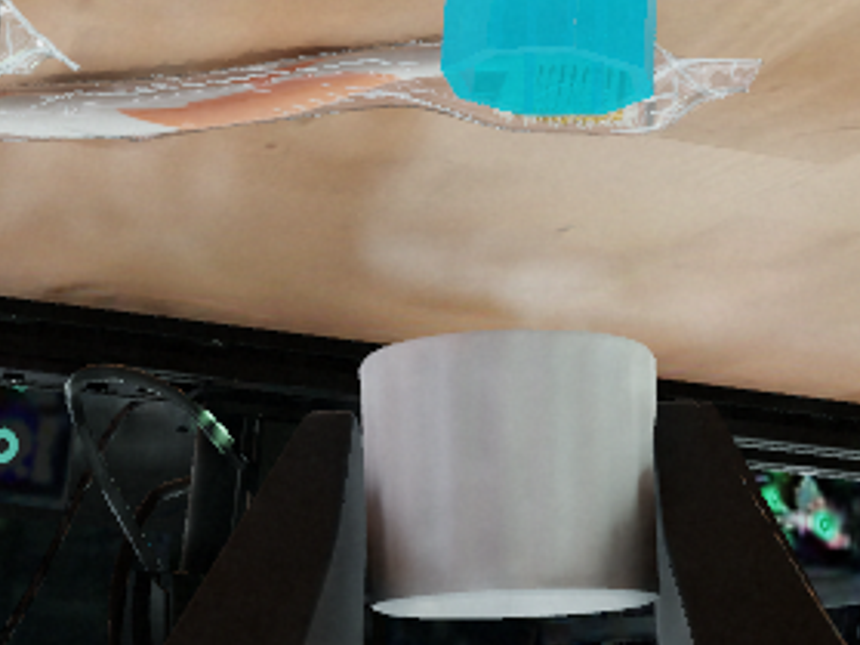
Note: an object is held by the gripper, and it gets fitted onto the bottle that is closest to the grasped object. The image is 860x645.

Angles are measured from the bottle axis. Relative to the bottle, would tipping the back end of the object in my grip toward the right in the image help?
No
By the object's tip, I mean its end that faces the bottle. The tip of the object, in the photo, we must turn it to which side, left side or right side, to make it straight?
right
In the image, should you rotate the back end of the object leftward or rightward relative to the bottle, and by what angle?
Leftward, 5.1°
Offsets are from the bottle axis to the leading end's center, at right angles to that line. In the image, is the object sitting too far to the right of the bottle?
No
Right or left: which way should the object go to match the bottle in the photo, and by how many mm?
Right, 2 mm
